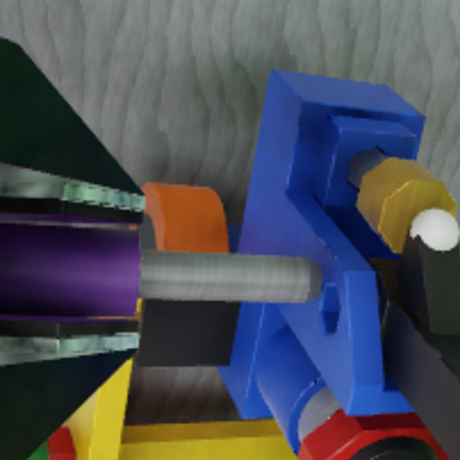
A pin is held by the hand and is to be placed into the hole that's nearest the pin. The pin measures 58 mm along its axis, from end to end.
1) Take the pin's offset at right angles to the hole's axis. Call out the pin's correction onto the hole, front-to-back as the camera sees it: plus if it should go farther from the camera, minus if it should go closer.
-3 mm
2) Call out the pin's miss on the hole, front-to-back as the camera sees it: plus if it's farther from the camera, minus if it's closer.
+3 mm
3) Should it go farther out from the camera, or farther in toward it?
Farther in toward the camera, 3 mm.
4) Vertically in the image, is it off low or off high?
High
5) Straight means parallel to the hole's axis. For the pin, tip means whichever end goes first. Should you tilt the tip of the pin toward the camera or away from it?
away
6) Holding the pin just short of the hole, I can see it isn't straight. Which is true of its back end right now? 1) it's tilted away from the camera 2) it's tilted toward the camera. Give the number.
1
